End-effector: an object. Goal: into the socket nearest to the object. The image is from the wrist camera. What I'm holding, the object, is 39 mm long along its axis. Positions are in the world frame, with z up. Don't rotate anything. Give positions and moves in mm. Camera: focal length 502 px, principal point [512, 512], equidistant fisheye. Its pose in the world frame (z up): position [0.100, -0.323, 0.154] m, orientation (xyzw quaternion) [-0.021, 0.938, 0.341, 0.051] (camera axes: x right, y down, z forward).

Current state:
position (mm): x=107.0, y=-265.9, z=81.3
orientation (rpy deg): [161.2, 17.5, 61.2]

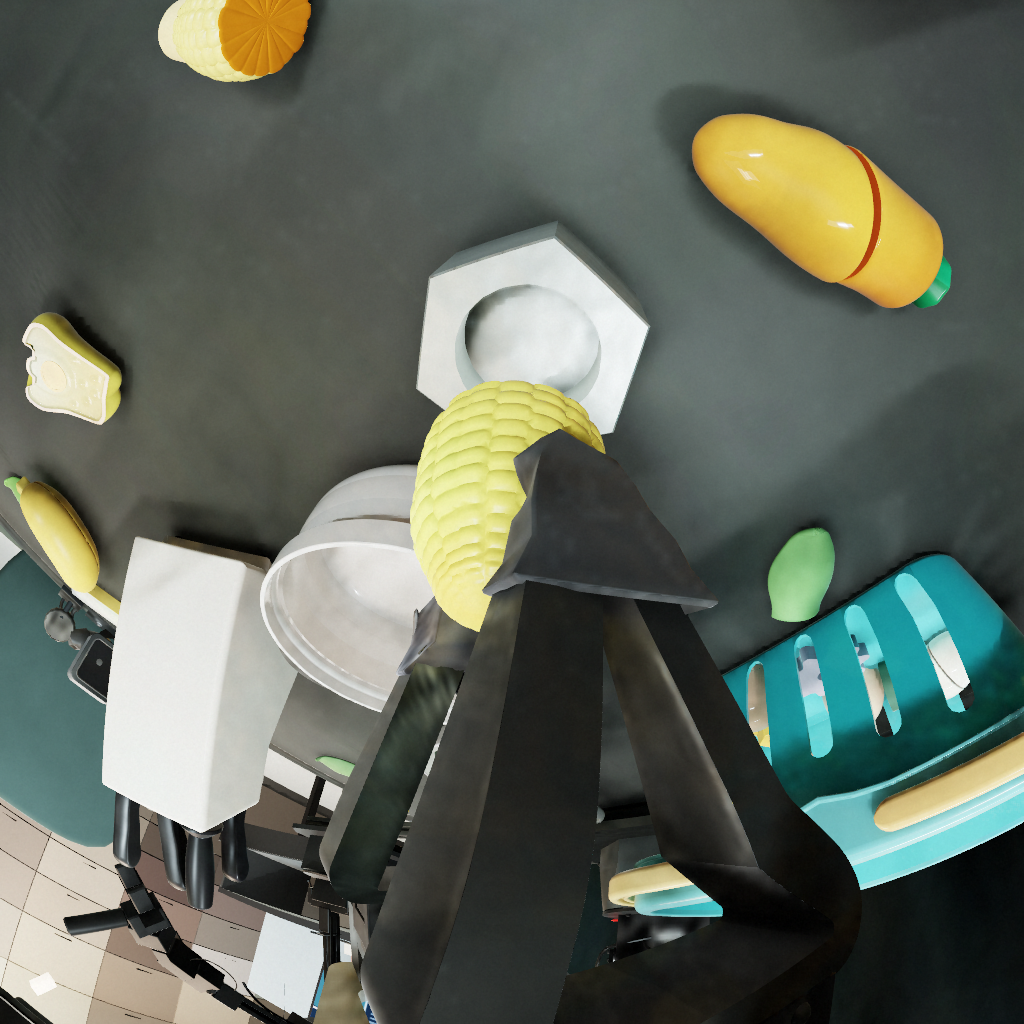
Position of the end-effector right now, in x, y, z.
x=107.0, y=-265.9, z=81.3
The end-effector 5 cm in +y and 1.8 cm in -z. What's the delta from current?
x=0.0, y=50.0, z=-18.0
